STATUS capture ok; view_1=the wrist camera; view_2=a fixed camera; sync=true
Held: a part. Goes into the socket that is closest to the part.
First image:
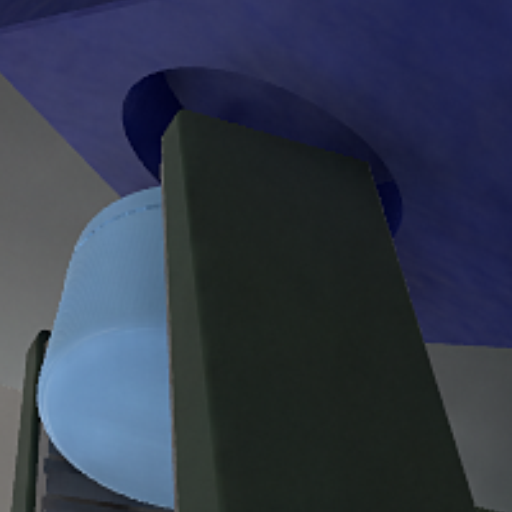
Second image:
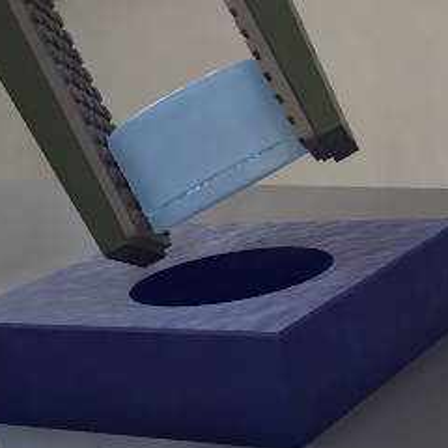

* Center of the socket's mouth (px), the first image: [256, 168]
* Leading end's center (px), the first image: [205, 281]
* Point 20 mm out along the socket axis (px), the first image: [191, 314]
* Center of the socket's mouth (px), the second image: [231, 274]
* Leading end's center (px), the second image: [234, 192]
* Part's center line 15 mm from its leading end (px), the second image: [193, 117]
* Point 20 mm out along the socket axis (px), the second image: [212, 165]
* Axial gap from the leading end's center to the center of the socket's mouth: 14.6 mm
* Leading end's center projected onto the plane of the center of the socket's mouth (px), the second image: [248, 271]
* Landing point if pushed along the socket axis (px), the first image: [251, 179]
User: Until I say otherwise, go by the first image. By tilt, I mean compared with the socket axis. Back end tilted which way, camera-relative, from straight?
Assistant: Toward the camera.
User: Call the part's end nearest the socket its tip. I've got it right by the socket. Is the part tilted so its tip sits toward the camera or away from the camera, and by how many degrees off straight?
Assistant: Tip away from the camera, 19°
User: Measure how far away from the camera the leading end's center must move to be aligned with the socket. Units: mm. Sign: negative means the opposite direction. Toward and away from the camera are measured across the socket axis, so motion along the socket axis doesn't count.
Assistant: -3.0
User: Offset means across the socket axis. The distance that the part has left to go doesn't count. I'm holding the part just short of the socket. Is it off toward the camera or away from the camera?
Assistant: It's off away from the camera.
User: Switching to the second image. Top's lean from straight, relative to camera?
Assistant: 11° away from the camera.
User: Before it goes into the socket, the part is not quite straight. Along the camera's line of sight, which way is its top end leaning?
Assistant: Away from the camera
